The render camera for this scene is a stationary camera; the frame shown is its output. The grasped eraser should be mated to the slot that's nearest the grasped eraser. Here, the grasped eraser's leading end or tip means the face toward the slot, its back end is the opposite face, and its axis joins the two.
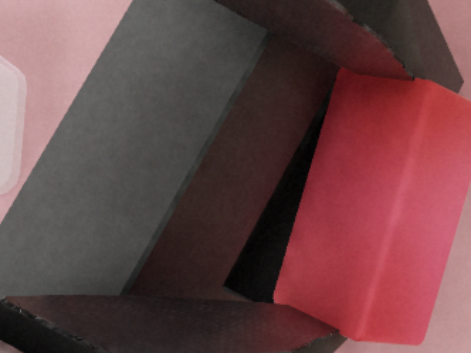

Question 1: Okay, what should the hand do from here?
Tilt the grasped eraser's back end 5° toward the bottom of the picture and 17° to the far side, pivoting on its leading end. Turn it 15° clockwise, as seen from its back end. Then guide it straight in.

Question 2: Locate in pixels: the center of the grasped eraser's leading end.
(336, 192)

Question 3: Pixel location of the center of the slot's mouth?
(314, 186)

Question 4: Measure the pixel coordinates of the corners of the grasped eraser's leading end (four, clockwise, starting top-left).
(337, 62), (398, 91), (335, 310), (268, 302)

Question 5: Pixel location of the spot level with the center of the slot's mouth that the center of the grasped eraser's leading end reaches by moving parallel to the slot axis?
(315, 183)
